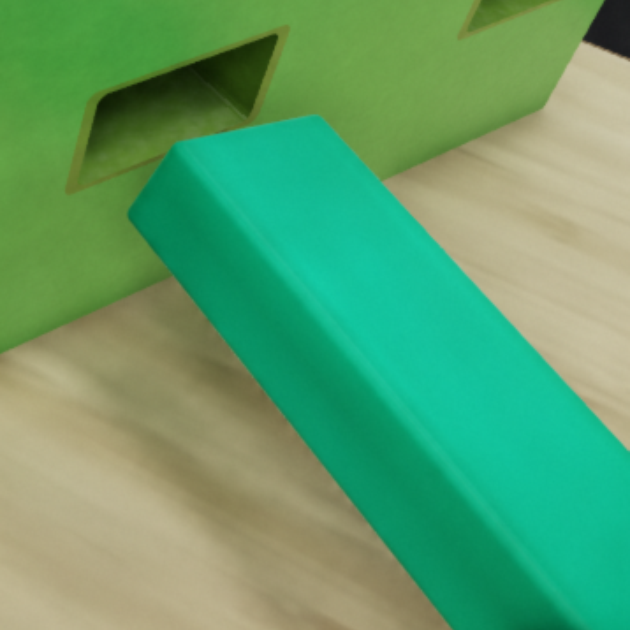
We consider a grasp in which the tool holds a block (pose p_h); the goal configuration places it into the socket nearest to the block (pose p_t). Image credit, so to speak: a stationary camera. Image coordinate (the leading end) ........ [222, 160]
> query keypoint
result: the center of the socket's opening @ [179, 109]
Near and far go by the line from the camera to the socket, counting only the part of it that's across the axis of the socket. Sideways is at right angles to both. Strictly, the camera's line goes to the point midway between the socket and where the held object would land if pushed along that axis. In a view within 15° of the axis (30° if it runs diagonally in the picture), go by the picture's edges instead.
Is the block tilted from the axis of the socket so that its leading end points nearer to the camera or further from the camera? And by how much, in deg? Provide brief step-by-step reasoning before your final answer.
If it were straight, the block would be seen about 63° from end-on
It's seen about 68° from end-on
Its back end leans 68 - 63 = 5° further from the camera, so its leading end points nearer to the camera
Final answer: 5 deg nearer
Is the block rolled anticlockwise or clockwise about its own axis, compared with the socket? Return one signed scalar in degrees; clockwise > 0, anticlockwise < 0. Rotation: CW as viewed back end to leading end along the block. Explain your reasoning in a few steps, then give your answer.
Across its leading end, its midline runs from [195, 197] to [250, 122]
Matched to the socket, that would run from [204, 194] to [241, 125]
So it's rolled about 13° clockwise
Final answer: +13
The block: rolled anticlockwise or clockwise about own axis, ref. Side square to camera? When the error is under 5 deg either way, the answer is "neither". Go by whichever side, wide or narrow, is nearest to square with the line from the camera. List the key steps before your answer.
Across its leading end, its midline runs from [195, 197] to [250, 122]
Square to the camera, that would run from [180, 195] to [264, 125]
So it's rolled about 35° anticlockwise
Final answer: Anticlockwise
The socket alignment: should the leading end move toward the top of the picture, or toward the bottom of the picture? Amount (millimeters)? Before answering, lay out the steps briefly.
Leading end at [222, 160], socket at [179, 109]
Gap along the axis ≈ 9.1 mm
Pushed straight in, it lands at [177, 119]
Its miss has a component of 8.1 px toward the bottom of the picture
Scale that way ≈ 7.59 px/mm
Offset = 8.1 / 7.59 = 1.1 mm
Final answer: 1.1 mm up
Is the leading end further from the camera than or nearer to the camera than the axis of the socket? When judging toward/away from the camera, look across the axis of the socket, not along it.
Further
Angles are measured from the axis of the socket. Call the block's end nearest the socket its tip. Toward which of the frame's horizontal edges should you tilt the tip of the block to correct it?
Toward the bottom edge
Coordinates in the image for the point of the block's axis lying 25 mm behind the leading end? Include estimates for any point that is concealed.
[346, 306]
